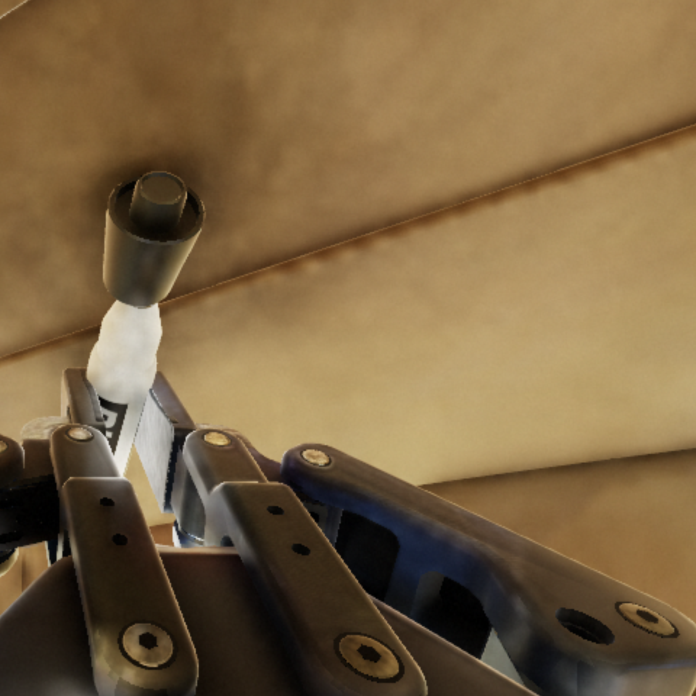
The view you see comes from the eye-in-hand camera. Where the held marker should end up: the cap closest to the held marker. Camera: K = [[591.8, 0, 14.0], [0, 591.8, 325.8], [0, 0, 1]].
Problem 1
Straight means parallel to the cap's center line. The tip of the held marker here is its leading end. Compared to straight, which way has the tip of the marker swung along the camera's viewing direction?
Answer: Away from the camera

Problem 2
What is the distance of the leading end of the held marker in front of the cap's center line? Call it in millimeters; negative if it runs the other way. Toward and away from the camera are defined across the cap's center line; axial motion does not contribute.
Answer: +1.7

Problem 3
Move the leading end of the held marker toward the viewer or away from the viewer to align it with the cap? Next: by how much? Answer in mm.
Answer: Away, 1.7 mm
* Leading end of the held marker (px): (139,296)
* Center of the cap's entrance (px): (136,280)
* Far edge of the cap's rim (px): (143,256)
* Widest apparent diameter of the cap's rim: 66 px
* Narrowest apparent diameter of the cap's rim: 49 px
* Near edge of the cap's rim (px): (129,304)
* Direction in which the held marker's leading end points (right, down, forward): [0.04, -0.71, -0.70]
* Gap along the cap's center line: 3.5 mm
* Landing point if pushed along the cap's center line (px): (142,287)
